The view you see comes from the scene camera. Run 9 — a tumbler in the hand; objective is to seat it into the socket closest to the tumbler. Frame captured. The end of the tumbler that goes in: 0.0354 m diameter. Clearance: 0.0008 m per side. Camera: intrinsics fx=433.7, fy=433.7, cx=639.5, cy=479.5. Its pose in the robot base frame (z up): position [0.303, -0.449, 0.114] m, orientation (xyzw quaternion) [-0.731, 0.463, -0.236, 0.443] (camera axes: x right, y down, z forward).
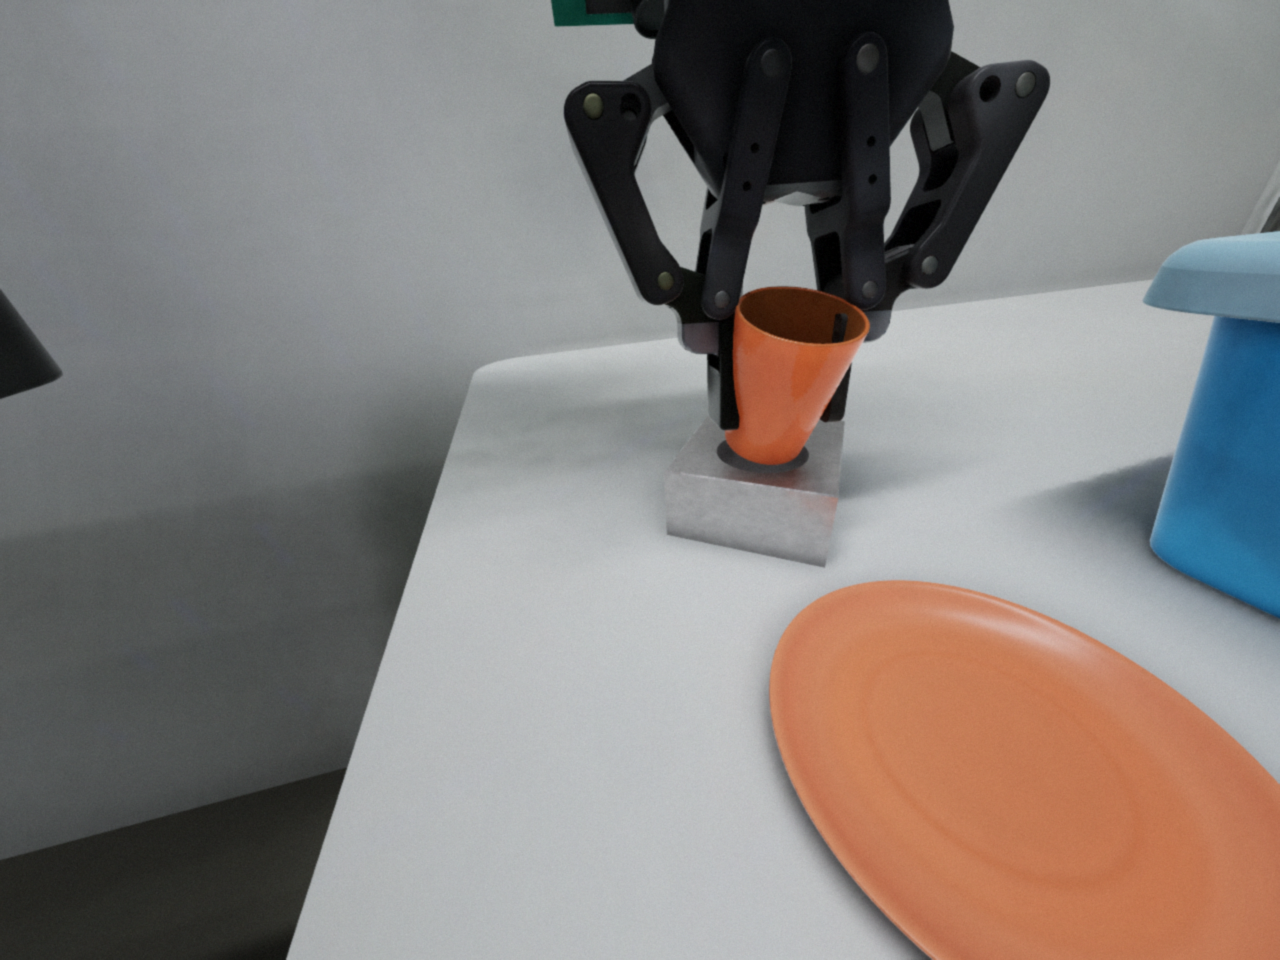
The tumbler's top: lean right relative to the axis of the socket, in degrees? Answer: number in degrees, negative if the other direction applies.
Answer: 10
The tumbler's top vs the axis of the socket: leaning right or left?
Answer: Right
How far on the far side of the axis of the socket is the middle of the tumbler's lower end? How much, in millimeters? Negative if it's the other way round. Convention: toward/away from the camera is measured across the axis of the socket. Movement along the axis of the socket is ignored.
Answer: -3
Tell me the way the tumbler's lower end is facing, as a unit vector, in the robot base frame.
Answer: [0.20, 0.21, -0.96]
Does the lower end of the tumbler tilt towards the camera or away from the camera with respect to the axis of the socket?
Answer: Away
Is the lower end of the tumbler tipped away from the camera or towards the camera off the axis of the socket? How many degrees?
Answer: Away, 14°
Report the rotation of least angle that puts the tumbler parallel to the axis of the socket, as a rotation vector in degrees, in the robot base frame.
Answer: [-12, 12, 0]
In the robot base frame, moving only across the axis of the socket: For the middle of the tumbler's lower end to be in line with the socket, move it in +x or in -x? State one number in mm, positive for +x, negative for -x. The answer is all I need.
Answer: 3
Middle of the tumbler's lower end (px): (762, 439)
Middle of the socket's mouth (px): (761, 451)
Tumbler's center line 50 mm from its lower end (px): (799, 320)
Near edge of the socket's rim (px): (760, 472)
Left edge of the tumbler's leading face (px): (724, 432)
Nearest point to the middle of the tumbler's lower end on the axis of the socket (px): (762, 436)
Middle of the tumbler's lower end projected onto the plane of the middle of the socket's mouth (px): (761, 454)
